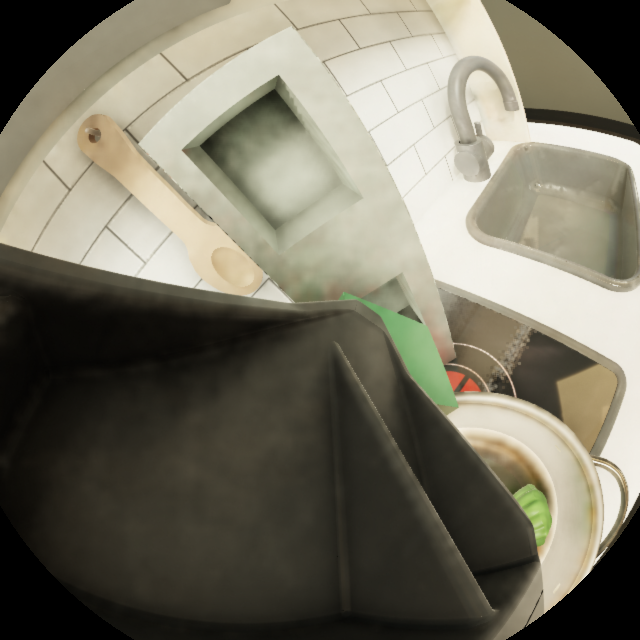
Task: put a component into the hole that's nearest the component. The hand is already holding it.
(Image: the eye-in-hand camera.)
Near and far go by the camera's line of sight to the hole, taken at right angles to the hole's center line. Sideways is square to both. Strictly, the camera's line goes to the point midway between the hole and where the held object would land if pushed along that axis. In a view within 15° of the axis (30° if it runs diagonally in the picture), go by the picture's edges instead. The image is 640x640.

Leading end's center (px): (370, 333)
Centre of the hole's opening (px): (387, 324)
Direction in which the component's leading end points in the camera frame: [-0.03, -0.69, 0.73]
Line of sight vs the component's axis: 48 degrees

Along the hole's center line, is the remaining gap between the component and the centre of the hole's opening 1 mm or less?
No
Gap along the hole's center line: 8.3 mm
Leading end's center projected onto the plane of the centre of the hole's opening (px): (363, 319)

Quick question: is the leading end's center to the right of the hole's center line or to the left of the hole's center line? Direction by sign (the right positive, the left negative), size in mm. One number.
-8.1

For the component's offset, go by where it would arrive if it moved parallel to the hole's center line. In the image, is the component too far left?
Yes

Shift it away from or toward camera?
Away

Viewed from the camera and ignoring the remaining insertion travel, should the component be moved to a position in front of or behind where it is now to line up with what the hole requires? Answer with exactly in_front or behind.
behind

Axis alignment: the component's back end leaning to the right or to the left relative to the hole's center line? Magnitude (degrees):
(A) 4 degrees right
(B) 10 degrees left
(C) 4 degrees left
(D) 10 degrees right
B

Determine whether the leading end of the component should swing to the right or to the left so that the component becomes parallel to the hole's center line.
Left

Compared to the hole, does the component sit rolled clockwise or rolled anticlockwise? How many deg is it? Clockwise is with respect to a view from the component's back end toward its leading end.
31 degrees anticlockwise

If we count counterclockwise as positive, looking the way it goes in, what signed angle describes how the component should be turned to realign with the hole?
-31°
